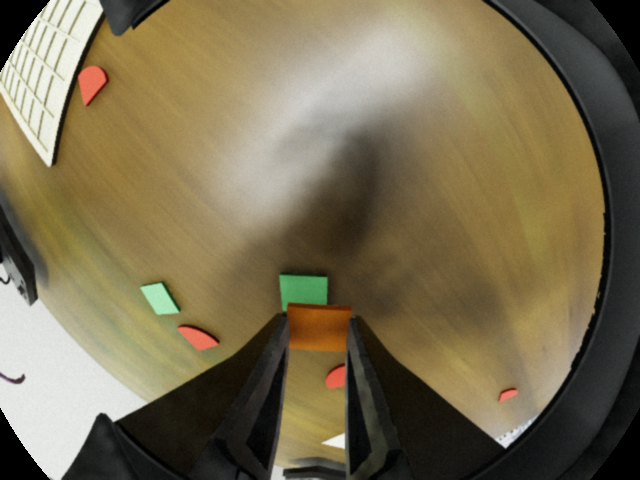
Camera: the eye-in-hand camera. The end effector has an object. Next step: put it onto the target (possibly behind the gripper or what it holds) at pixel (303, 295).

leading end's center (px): [318, 326]
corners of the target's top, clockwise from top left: [278, 274], [327, 277], [326, 314], [282, 311]
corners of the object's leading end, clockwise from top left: [287, 301], [351, 305], [345, 346], [290, 342]
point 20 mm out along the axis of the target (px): [298, 321]
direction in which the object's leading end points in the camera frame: [0.06, -0.44, 0.90]
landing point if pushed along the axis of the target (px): [322, 284]
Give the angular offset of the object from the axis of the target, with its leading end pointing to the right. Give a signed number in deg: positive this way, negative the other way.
-1
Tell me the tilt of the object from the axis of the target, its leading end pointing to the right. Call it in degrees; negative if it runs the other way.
-1
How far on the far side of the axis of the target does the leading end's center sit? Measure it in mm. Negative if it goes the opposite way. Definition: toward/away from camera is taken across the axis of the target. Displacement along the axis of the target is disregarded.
-9.0
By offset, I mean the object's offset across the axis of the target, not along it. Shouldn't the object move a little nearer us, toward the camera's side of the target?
No
